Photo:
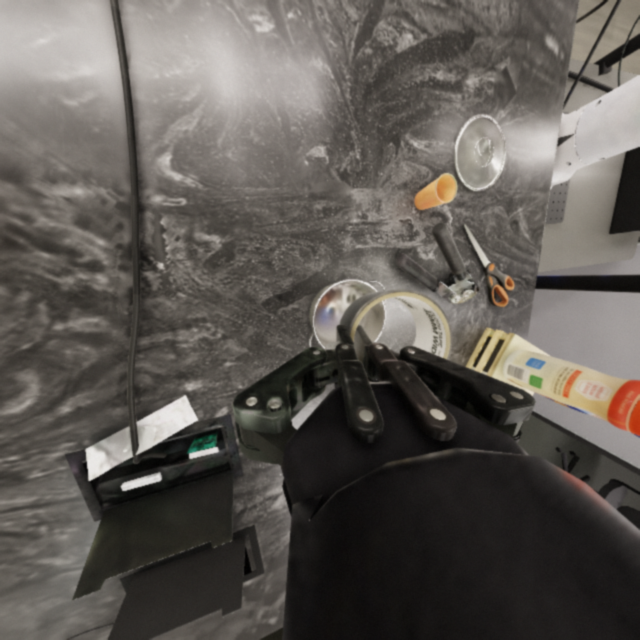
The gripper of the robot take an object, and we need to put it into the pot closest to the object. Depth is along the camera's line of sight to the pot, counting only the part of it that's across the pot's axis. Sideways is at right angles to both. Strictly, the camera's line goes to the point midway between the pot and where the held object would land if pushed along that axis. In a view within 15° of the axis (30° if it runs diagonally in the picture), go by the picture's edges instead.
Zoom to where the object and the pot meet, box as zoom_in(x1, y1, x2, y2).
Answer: zoom_in(240, 210, 430, 400)
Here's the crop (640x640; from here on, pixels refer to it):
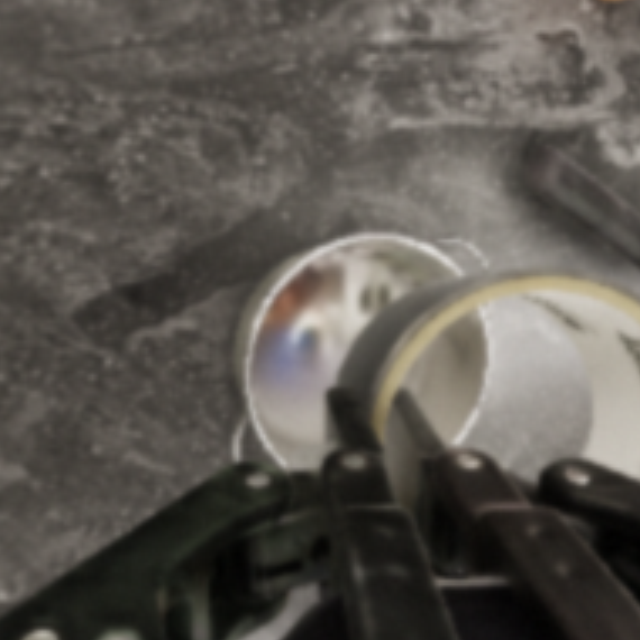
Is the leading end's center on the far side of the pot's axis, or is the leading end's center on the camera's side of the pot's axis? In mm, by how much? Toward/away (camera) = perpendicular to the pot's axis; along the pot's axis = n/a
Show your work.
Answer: Leading end at [470, 417], pot at [374, 370]
Gap along the axis ≈ 101.0 mm
Pushed straight in, it lands at [348, 359]
Its miss has a component of 28.0 px towards the camera
Scale that way ≈ 2.0 px/mm
Offset = 28.0 / 2.0 = 14.0 mm
Answer: 14.0 mm to the camera's side
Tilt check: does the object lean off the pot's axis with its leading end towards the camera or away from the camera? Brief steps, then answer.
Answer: If it were straight, the object would be seen about 36° from end-on
It's seen about 21° from end-on
Its rear end leans 36 - 21 = 15° towards the camera, so its leading end points away from the camera
Answer: away
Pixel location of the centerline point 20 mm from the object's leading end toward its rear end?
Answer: [494, 430]
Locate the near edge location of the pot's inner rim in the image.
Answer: [263, 317]
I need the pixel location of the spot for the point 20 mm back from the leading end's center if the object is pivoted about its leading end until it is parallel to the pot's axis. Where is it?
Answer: [509, 435]
